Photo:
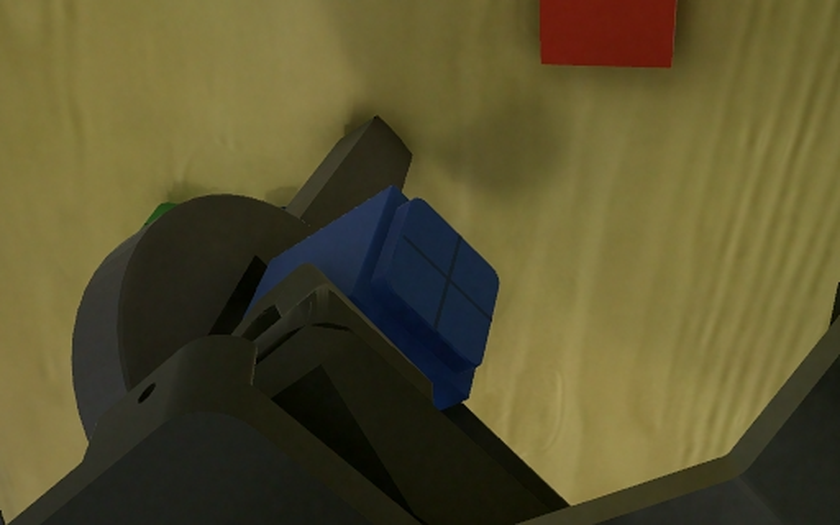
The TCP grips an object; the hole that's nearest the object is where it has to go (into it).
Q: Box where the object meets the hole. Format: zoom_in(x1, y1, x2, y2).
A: zoom_in(70, 75, 520, 525)
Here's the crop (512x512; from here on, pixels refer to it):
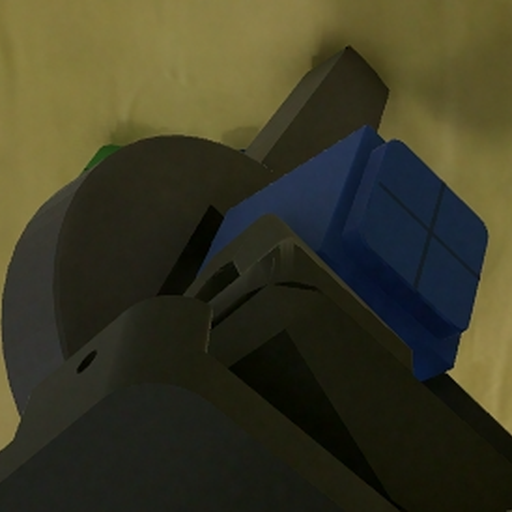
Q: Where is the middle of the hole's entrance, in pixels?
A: [242, 328]
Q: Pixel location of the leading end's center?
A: [261, 320]
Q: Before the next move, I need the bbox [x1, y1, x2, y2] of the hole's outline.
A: [134, 203, 332, 462]
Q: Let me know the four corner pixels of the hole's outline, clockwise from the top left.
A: [210, 203], [332, 324], [276, 462], [134, 333]
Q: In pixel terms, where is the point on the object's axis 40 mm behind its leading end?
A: [416, 239]
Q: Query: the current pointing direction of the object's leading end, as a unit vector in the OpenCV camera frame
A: [-0.72, 0.39, 0.58]
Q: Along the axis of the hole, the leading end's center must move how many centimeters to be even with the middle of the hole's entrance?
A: 0.6 cm
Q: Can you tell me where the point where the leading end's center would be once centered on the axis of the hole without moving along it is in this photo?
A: [262, 318]
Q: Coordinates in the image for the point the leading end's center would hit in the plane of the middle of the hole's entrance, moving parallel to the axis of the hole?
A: [242, 330]
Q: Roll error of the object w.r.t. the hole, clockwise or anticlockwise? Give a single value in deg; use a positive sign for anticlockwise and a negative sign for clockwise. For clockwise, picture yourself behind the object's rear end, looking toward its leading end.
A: +4
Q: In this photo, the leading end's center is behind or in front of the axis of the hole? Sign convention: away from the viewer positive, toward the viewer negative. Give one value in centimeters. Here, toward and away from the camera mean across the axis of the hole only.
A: 0.0
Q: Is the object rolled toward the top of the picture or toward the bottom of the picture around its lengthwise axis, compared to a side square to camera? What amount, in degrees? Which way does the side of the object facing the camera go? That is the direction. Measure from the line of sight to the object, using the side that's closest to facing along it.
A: down, 31°
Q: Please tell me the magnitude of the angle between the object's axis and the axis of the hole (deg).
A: 2°
